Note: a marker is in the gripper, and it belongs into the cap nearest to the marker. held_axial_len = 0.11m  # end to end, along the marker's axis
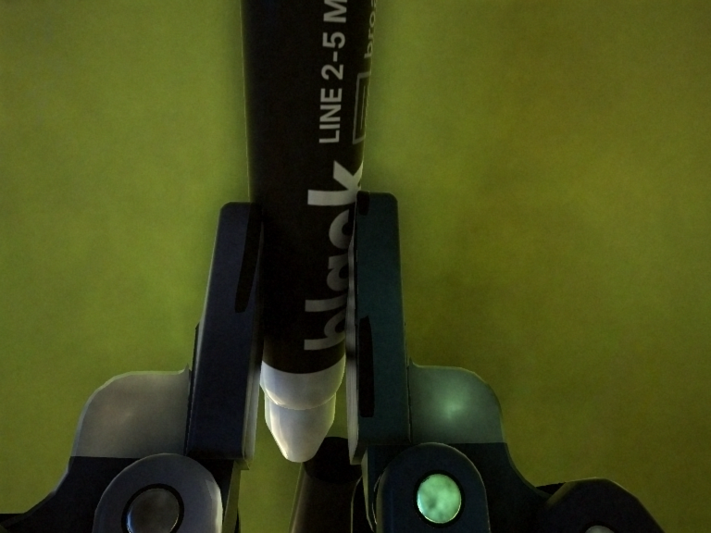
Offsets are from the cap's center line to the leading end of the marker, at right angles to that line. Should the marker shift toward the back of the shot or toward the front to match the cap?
Toward the back
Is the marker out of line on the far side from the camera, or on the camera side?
On the camera side, 2.8 mm.
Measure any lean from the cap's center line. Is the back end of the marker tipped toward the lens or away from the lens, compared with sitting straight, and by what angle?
Toward the lens, 8°
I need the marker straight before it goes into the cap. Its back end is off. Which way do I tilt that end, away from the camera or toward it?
Away from the camera.
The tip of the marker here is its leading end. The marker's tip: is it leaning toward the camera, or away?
away
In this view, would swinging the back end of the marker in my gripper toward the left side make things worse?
Yes
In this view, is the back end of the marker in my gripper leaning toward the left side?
Yes
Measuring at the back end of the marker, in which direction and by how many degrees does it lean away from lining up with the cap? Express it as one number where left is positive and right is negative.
+2°
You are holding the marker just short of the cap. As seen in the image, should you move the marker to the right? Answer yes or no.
Yes
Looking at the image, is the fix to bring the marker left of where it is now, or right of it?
The fix is to bring it right.
